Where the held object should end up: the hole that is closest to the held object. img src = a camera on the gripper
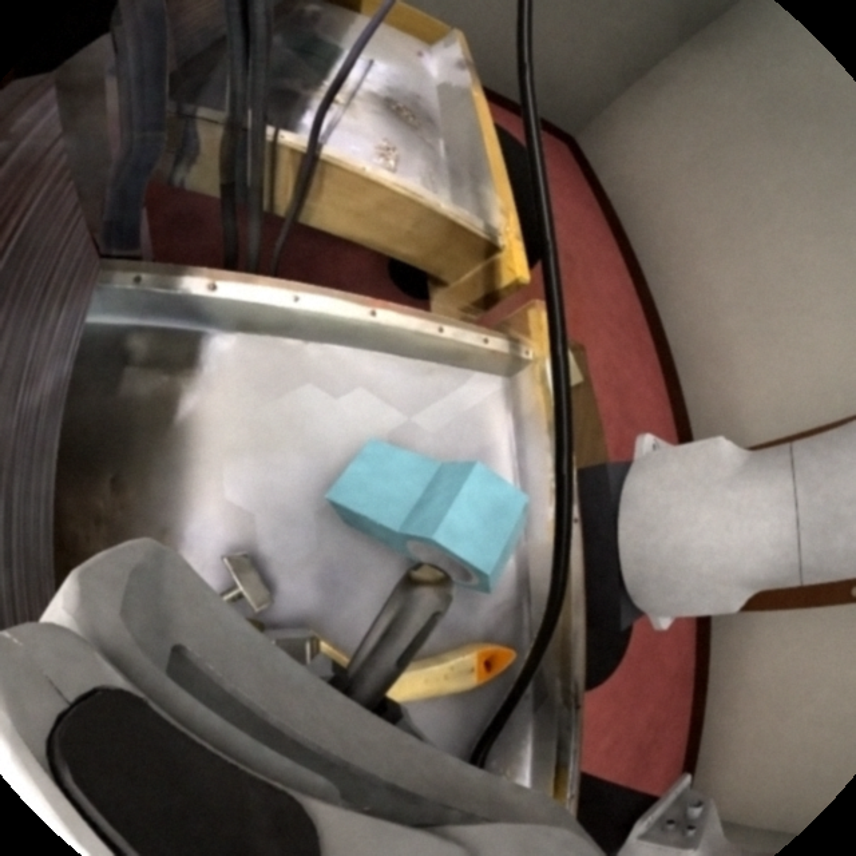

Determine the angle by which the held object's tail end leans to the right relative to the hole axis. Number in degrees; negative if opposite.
-1

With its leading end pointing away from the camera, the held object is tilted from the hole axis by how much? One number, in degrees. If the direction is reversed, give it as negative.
-1

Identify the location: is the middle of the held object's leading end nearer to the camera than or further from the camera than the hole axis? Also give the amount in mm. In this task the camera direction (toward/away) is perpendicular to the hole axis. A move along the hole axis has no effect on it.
Can't tell exactly from this view: probably between 1.0 mm further and 12.0 mm further. I'd look again from closer, or from another side.
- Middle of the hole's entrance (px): (441, 564)
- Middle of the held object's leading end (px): (439, 568)
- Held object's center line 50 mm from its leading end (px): (385, 653)
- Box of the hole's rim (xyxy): [411, 544, 473, 582]
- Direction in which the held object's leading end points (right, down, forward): [0.51, -0.69, 0.50]
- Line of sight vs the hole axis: 75°
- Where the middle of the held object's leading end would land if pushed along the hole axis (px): (441, 566)
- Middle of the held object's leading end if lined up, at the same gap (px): (440, 566)
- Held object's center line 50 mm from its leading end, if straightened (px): (386, 654)
